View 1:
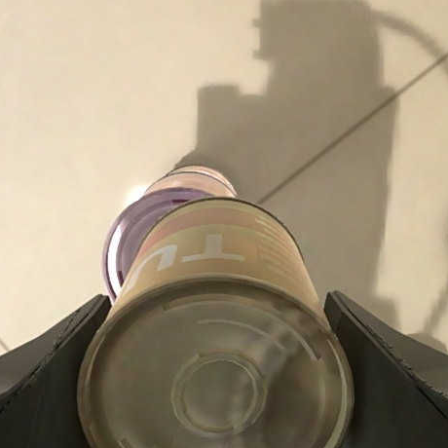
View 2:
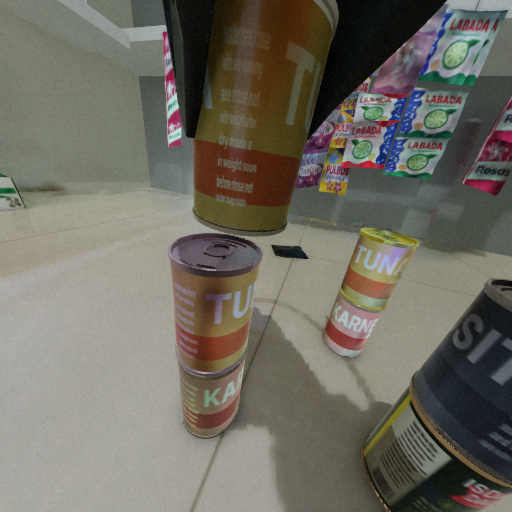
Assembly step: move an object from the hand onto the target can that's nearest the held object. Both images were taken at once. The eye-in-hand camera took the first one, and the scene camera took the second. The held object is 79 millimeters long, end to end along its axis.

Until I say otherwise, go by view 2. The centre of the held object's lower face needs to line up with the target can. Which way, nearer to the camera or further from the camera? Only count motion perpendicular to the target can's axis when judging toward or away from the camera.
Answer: nearer
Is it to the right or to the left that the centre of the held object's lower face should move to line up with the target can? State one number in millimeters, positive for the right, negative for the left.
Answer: -12.2
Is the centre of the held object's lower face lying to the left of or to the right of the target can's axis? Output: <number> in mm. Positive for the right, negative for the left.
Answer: +12.2
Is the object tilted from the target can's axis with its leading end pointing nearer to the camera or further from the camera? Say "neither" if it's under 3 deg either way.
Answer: further
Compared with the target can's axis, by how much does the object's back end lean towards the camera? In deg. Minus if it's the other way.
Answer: +5
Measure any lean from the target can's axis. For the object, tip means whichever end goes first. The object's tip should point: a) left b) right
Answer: b
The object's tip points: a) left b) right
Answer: a
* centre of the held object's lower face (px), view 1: (219, 281)
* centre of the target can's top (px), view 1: (179, 266)
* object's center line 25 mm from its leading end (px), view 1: (218, 310)
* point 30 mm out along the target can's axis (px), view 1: (173, 288)
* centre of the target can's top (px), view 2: (217, 247)
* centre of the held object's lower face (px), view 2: (241, 217)
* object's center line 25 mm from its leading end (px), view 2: (246, 170)
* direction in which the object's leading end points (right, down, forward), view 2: [-0.16, 0.86, 0.49]
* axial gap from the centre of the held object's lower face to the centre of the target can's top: 17.9 mm
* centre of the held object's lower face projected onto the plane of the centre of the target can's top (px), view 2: (238, 245)
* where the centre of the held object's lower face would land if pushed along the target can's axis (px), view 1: (218, 268)
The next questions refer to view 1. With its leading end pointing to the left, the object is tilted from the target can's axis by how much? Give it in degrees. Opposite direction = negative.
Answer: -1
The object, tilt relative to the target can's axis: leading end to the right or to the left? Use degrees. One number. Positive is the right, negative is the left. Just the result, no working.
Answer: +1
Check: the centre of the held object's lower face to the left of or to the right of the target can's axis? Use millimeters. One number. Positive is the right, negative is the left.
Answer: +13.2
